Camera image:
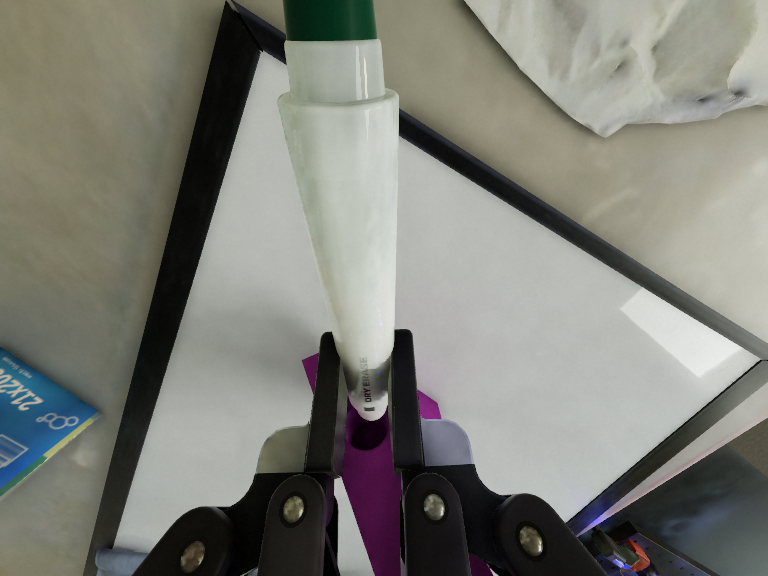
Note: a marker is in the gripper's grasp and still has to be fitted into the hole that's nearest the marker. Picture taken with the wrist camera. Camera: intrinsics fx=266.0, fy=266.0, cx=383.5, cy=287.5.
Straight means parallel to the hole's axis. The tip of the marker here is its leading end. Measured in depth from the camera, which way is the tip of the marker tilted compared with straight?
Toward the camera
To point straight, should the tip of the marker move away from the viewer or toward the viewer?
away
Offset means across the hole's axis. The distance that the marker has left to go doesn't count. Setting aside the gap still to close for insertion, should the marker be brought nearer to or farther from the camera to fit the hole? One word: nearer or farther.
nearer
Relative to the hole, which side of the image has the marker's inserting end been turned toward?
Left
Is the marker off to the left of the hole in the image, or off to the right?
It's off to the right.
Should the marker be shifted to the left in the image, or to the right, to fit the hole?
It should be shifted to the left.
